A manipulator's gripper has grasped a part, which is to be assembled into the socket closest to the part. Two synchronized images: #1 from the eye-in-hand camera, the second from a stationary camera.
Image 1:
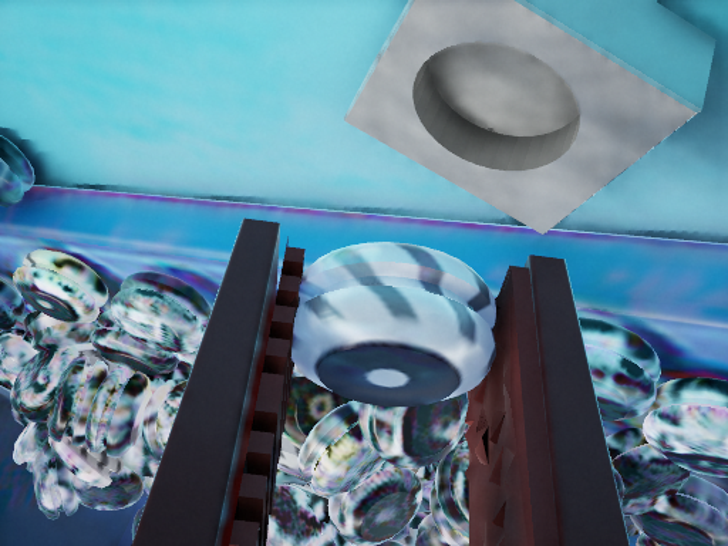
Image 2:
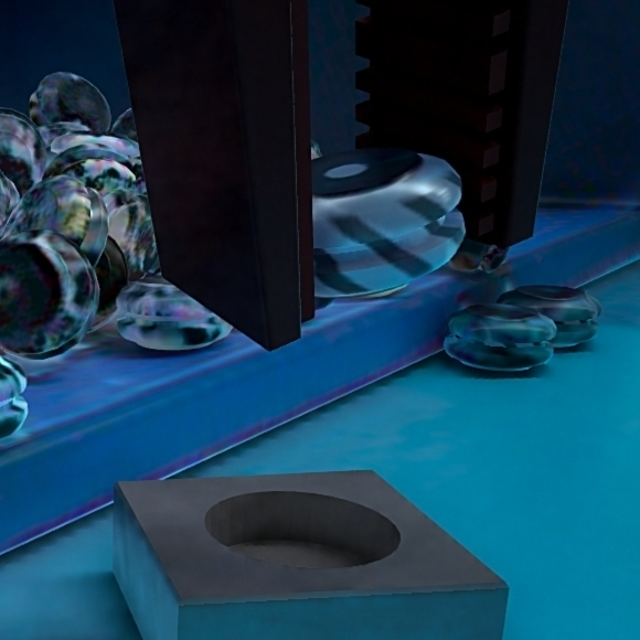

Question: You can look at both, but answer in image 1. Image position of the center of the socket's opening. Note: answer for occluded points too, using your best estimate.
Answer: x=493, y=111

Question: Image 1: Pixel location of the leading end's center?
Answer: x=395, y=282

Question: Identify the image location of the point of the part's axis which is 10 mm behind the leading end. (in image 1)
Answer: x=388, y=361

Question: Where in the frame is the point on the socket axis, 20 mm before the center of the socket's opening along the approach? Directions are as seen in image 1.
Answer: x=449, y=223

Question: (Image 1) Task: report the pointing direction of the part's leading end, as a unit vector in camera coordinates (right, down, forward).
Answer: [0.09, -0.84, 0.53]

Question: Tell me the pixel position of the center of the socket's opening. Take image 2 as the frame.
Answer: x=300, y=526

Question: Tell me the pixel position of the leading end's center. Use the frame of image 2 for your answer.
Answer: x=358, y=271

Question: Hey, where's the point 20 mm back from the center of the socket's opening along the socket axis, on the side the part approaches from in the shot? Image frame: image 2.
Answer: x=311, y=372

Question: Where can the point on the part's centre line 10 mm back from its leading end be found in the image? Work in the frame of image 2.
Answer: x=347, y=187

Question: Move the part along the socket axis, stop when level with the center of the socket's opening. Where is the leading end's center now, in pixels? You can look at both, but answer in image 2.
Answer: x=335, y=531

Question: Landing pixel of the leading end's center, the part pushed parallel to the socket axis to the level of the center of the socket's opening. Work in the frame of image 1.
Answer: x=476, y=89

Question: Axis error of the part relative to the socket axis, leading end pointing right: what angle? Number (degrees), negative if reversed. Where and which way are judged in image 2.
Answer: 10.7

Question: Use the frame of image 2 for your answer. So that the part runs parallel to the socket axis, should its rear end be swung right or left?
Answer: right

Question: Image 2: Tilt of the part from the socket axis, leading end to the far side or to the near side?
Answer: far side

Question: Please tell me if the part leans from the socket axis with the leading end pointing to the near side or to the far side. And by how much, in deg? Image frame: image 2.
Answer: far side, 11.2 degrees

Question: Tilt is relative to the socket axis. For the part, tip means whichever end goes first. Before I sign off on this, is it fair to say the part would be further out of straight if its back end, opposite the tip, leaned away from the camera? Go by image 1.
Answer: No

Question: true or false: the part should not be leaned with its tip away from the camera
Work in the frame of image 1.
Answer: true
